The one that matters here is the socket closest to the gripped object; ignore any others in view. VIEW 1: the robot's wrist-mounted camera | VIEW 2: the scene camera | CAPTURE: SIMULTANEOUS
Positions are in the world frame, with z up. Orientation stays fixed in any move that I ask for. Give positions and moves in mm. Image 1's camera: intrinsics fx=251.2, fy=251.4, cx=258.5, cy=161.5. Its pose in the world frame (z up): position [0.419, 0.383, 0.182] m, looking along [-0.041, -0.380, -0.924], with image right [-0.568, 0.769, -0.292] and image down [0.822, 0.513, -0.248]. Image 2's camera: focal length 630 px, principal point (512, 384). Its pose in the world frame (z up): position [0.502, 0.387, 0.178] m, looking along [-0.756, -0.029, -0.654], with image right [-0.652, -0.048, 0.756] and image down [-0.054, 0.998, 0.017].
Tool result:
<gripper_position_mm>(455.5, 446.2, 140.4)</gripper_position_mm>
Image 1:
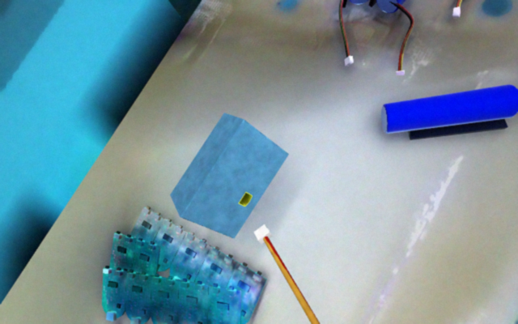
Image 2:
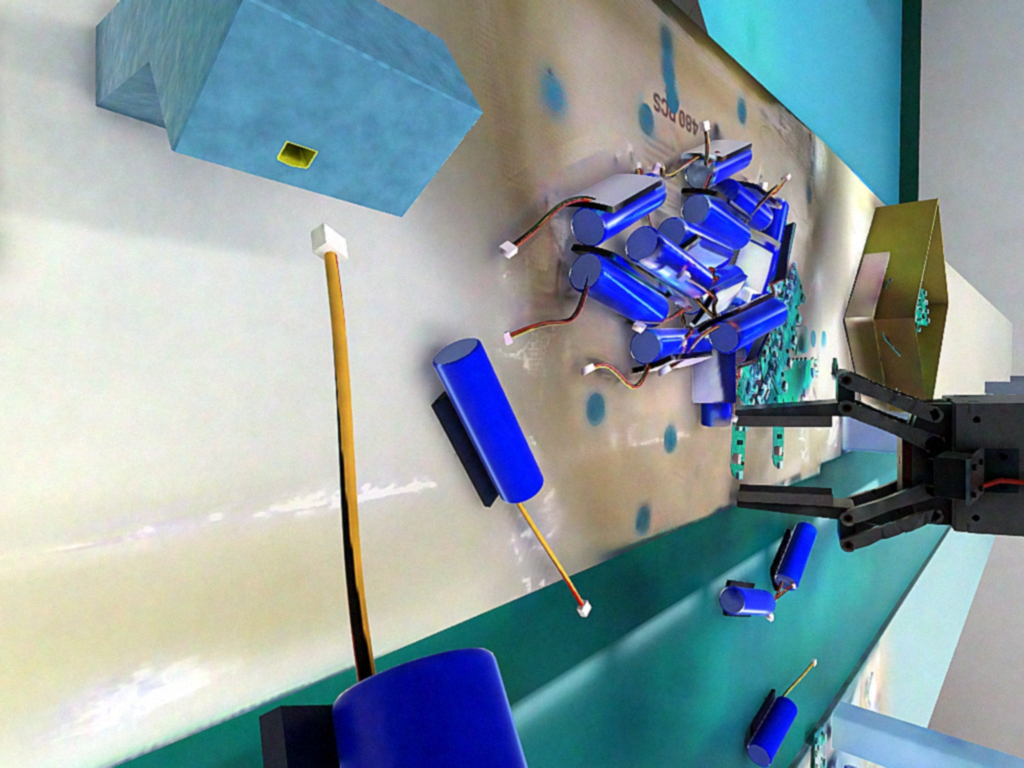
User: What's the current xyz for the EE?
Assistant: (455.5, 446.2, 140.4)
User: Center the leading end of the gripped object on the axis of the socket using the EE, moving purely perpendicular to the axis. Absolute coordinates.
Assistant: (451.4, 448.9, 136.4)
